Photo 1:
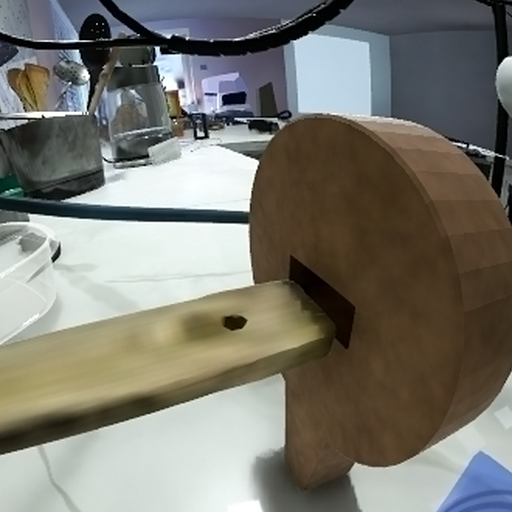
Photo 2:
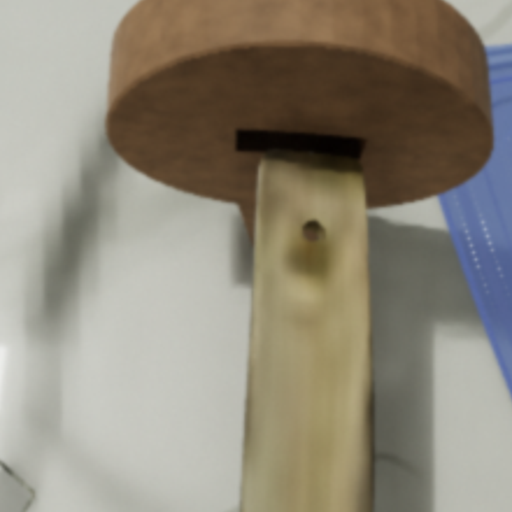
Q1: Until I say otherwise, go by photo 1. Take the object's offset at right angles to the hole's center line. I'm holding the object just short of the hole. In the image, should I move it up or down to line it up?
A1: up

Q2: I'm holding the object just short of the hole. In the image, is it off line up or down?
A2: down

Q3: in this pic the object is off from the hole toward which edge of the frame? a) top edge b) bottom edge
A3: b

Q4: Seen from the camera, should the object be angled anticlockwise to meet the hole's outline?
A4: Yes

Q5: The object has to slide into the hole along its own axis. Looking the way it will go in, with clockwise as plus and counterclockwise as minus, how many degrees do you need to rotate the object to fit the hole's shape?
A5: -5°

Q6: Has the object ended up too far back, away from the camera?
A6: No
